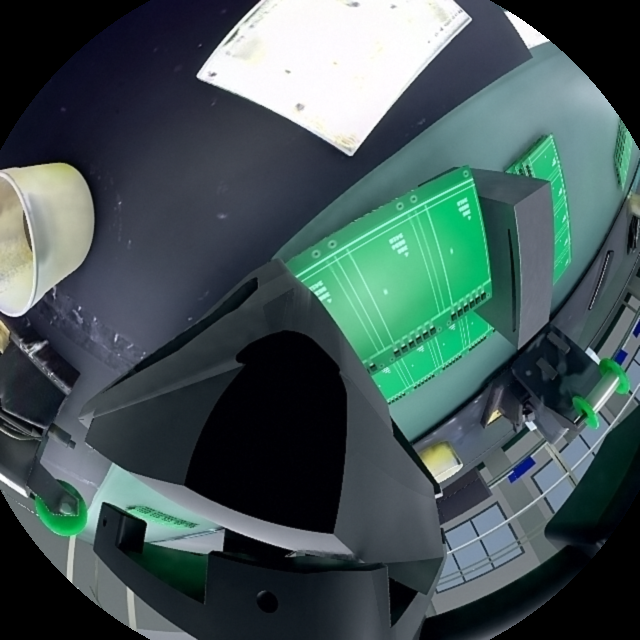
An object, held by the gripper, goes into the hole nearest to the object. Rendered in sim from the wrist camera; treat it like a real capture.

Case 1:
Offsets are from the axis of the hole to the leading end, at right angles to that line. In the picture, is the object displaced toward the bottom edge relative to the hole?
No
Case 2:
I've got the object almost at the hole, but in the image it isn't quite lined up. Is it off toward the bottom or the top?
top
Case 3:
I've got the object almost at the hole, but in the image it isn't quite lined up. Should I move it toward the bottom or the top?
bottom
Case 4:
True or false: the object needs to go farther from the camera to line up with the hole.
True
